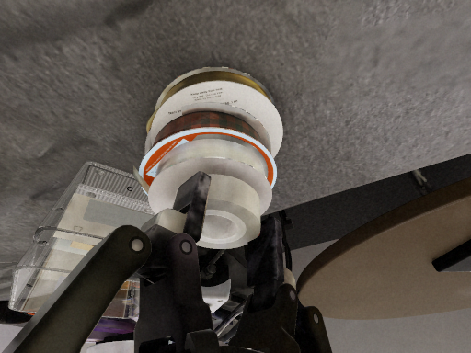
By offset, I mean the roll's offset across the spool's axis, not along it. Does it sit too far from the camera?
No.

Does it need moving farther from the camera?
Yes.

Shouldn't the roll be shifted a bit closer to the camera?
No

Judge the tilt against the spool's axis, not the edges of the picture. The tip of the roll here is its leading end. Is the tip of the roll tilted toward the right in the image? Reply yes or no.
yes

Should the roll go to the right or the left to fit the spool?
It should go to the left.
